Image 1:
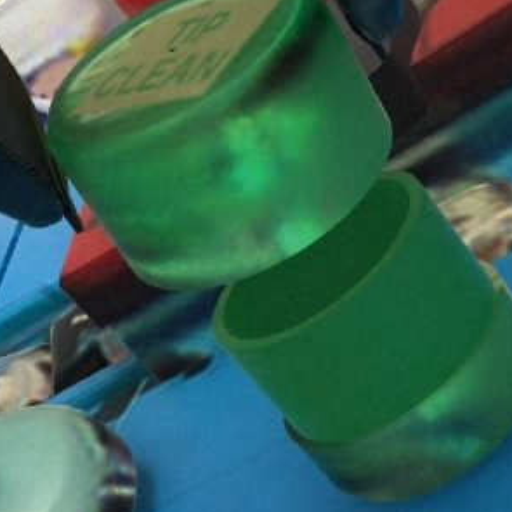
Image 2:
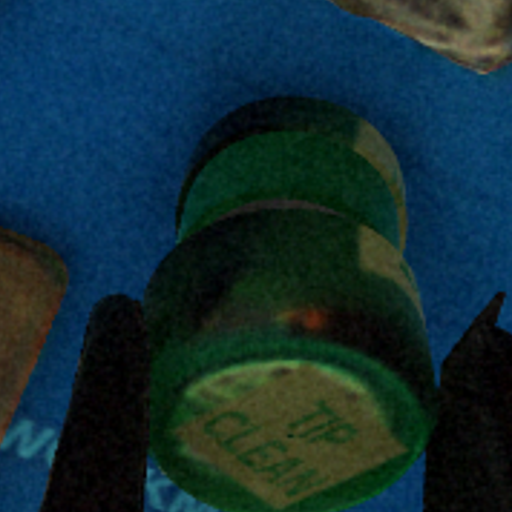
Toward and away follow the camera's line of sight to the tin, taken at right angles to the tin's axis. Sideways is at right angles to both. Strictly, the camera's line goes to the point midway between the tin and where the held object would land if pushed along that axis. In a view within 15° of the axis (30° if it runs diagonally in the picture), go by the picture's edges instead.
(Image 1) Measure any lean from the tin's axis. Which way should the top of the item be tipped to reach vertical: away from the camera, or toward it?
away
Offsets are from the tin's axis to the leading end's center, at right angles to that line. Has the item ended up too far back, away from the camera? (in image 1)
Yes
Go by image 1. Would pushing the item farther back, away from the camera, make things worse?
Yes
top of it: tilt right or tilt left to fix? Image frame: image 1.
left
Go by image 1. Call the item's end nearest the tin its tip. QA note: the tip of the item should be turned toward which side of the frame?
Right
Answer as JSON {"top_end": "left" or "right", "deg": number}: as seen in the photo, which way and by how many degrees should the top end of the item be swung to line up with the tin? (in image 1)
{"top_end": "left", "deg": 7}
